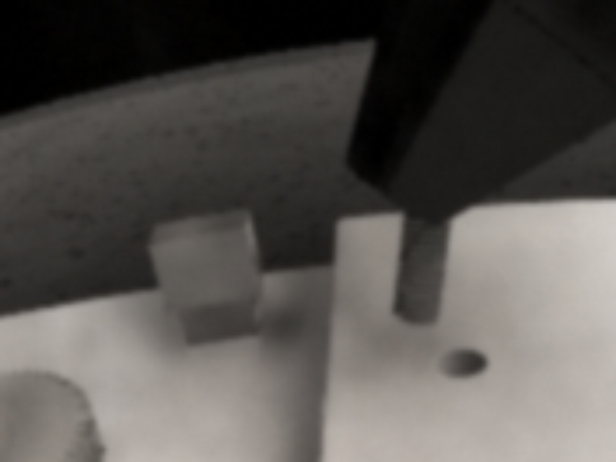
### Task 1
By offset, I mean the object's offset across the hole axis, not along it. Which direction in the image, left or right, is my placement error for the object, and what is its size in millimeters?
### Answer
Left, 6.9 mm
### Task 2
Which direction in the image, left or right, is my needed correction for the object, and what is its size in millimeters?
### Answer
Right, 6.9 mm
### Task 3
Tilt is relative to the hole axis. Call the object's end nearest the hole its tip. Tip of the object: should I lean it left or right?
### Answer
Right.
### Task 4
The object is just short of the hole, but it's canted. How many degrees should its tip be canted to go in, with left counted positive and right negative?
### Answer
-11.9°
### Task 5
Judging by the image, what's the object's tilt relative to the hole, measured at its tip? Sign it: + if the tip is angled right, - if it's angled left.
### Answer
-11.9°
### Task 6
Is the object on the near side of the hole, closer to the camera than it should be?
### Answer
No
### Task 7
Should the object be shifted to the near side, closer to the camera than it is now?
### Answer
Yes
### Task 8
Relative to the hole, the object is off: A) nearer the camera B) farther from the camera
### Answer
B
